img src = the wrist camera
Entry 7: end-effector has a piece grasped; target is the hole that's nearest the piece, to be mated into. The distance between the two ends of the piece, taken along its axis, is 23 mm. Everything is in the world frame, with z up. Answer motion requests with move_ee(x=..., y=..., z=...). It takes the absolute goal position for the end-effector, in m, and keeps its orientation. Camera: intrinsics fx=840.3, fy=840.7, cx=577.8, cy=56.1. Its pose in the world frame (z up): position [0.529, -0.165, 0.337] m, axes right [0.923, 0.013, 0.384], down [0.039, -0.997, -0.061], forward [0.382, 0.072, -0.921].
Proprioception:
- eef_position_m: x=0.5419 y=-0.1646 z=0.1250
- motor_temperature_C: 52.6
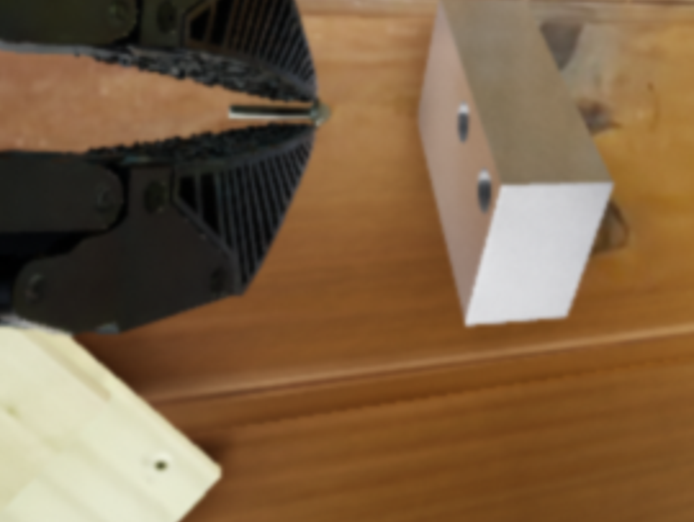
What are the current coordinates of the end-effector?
x=0.5419 y=-0.1646 z=0.1250
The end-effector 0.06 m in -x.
move_ee(x=0.4819, y=-0.1646, z=0.1250)
